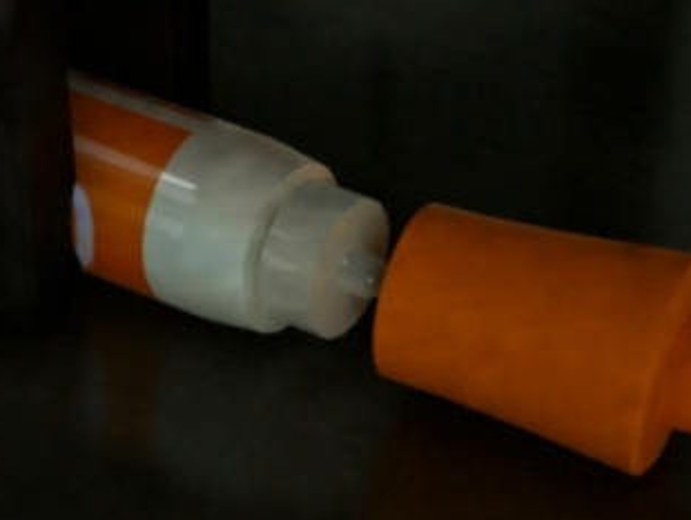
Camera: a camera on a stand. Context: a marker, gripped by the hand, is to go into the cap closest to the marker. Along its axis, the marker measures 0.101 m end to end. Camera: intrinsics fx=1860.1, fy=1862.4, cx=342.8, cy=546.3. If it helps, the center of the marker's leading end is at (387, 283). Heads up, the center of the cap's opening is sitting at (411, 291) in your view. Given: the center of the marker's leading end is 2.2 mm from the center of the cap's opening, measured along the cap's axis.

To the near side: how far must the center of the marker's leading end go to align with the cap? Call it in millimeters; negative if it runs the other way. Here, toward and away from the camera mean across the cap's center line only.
0.0

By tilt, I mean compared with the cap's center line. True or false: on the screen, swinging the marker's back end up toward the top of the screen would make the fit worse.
True

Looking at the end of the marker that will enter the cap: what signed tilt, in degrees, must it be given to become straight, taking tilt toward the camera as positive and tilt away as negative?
-7°
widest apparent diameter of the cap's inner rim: 162 px
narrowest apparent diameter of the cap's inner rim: 51 px
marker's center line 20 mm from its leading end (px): (201, 214)
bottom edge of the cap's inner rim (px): (388, 369)
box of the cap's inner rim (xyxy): [376, 211, 443, 368]
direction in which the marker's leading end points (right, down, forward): [0.83, 0.37, -0.41]
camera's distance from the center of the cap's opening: 16.1 cm
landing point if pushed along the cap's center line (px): (411, 290)
